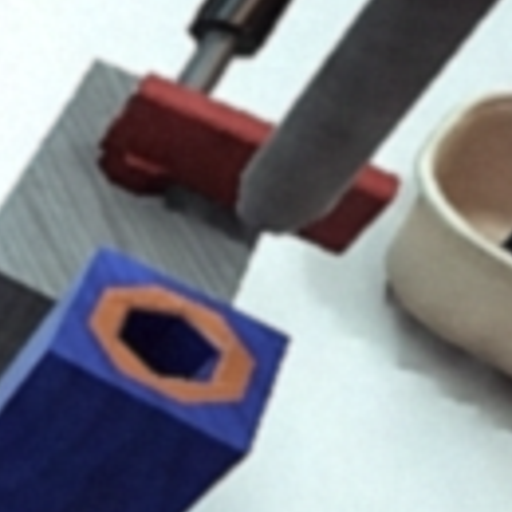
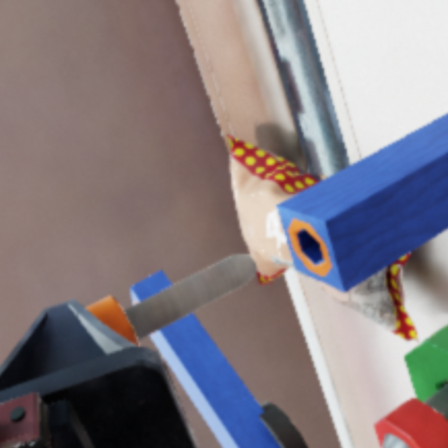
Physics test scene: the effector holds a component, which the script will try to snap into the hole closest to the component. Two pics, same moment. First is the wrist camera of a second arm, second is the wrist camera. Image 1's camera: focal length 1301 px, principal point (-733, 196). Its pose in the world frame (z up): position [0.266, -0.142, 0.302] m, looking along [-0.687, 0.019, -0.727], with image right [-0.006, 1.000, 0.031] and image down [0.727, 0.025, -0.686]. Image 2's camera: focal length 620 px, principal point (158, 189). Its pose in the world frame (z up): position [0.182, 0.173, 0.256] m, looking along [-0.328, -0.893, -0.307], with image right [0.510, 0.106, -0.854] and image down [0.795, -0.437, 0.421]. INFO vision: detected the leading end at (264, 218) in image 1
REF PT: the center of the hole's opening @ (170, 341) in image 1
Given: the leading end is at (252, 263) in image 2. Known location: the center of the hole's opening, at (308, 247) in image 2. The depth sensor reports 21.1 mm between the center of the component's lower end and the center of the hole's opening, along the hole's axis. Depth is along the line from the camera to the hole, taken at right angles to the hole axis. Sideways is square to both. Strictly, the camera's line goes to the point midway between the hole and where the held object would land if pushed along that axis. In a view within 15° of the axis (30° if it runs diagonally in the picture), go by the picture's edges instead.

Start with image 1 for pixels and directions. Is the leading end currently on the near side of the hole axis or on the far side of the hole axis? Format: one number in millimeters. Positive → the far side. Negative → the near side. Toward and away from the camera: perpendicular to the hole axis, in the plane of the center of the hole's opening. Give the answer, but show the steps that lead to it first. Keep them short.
Image 1: leading end at (264, 218), hole at (170, 341)
Image 2: leading end at (252, 263), hole at (308, 247)
Let g be the gap along the axis, d the offset away from image 1's camera, and s the offset to the right in image 1
s ≈ -1.2 mm
In image 1 it looks 19.5 mm out along the axis: 0.77 g + 0.64 d = 19.5
In image 2 it looks 17.6 mm out along the axis: 0.89 g - 0.3 d - 0.35 s = 17.6
Solving: g = 21.0 mm, d = 5.2 mm
Answer: 5.2
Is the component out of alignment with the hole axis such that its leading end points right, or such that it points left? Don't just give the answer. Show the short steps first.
Leading end at (264, 218)
30 mm back along its center line: (405, 34)
If it were straight, that would be at (419, 41)
The difference has a component of 15.8 px left
At about 10.54 px/mm, that's 15.8 / 10.54 = 1.5 mm
Its tail end leans asin(1.5 / 30) = 3° that way, so its leading end points right
Answer: Right
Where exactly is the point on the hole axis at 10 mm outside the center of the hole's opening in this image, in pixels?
(210, 297)
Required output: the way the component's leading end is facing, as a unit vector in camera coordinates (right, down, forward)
[0.00, 0.72, 0.70]
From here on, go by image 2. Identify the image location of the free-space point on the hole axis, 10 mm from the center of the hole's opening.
(284, 261)
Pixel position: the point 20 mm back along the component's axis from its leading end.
(197, 291)
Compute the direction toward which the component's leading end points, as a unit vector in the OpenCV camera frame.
[0.88, -0.40, 0.27]
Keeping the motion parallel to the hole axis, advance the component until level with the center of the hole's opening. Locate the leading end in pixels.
(304, 233)
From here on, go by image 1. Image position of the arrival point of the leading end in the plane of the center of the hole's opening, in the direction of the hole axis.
(177, 318)
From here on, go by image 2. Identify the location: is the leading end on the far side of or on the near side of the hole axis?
Near side
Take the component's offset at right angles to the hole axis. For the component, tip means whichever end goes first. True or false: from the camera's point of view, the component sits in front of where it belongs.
True
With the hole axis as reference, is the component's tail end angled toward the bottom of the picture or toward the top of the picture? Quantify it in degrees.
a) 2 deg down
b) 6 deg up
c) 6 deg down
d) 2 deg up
d
